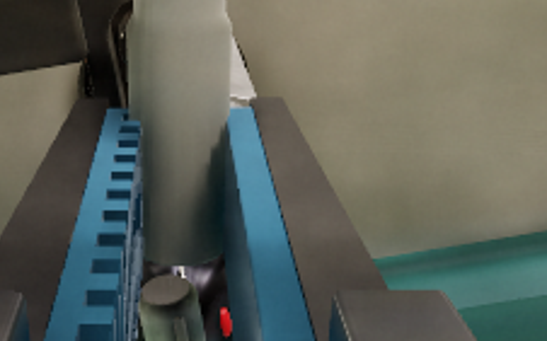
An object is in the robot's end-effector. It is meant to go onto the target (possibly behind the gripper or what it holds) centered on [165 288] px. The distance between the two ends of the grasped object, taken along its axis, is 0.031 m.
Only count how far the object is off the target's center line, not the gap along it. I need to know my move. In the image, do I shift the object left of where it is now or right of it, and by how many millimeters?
Left of it, 2.6 mm

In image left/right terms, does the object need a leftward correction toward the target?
Yes

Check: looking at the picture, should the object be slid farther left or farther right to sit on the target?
Farther left

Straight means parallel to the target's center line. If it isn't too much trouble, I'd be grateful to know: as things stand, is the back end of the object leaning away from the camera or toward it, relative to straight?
Away

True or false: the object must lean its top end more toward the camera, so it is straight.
True

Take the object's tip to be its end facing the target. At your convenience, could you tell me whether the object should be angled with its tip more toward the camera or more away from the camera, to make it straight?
Away

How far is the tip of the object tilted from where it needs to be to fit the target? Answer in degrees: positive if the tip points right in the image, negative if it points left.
-9°
